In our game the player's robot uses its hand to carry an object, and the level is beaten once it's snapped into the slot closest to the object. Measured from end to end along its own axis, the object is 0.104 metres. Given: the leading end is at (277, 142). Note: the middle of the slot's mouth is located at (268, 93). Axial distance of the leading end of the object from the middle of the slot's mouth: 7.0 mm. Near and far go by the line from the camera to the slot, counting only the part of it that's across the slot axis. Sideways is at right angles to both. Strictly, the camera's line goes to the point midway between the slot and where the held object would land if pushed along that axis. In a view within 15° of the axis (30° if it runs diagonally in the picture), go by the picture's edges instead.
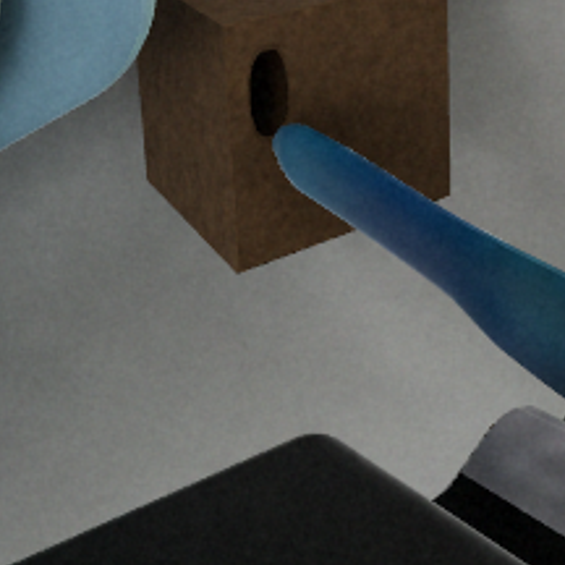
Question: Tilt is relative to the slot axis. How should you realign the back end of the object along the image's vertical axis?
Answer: Tilt it down
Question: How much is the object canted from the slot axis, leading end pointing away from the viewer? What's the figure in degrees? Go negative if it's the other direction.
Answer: -3
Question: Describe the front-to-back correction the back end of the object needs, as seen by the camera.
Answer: Leaning toward the camera
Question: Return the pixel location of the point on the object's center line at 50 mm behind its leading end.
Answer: (479, 272)
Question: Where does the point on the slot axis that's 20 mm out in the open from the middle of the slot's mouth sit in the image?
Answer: (327, 133)
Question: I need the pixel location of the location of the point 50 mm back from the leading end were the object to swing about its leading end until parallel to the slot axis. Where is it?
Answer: (458, 279)
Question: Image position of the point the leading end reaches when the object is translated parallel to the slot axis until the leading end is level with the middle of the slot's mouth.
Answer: (258, 128)
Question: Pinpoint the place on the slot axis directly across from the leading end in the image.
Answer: (288, 106)
